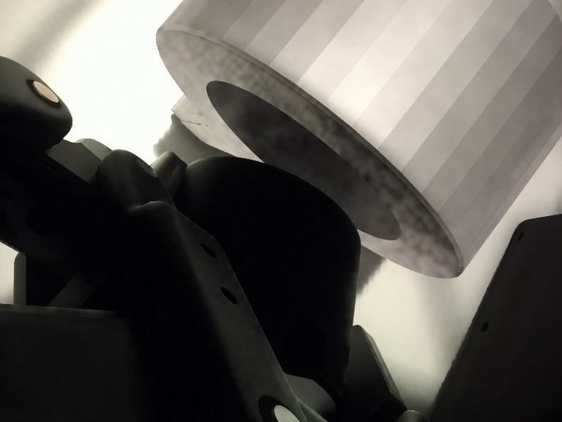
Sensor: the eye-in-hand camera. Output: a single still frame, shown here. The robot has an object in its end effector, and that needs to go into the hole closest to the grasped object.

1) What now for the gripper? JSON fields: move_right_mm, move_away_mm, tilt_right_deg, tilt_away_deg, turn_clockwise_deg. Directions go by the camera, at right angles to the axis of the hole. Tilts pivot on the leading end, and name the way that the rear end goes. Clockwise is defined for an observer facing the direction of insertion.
{"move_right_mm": -1.8, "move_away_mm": -5.8, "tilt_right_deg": -12, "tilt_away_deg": 20, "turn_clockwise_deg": 0}
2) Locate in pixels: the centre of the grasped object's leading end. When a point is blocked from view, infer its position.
x=270, y=215
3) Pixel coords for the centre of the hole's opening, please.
x=300, y=165
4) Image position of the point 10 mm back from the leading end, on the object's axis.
x=254, y=249
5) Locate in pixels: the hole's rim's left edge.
x=206, y=89
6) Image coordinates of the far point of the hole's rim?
x=287, y=182
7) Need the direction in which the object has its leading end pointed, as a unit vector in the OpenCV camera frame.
[0.37, -0.81, 0.45]
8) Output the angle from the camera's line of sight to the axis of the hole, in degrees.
78
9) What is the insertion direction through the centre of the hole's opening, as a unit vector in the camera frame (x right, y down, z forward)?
[0.62, -0.78, 0.14]
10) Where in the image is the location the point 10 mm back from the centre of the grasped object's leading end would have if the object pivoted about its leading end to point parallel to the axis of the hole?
x=244, y=247
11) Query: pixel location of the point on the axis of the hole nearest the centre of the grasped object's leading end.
x=265, y=208
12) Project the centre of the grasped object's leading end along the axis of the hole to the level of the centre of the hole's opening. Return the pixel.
x=303, y=173
